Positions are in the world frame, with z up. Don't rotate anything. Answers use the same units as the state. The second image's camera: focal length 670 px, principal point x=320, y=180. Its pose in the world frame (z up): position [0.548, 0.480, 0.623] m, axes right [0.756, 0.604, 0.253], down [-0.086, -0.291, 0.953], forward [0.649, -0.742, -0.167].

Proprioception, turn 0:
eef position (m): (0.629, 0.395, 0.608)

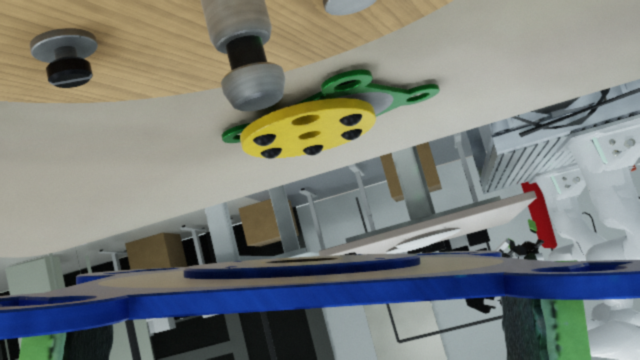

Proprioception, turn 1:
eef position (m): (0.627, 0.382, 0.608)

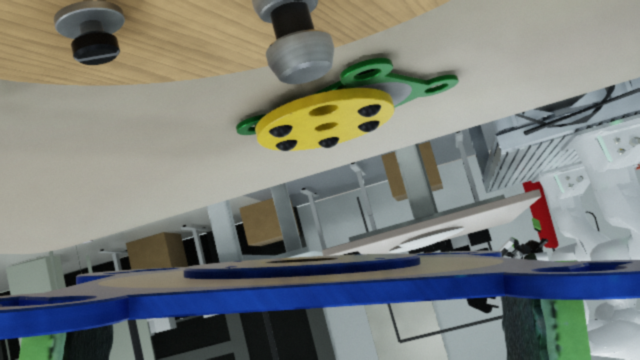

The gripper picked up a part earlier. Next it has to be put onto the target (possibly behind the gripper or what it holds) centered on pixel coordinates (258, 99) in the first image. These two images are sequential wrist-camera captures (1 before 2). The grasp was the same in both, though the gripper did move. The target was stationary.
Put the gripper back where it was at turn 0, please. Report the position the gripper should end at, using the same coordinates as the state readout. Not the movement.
(0.629, 0.395, 0.608)
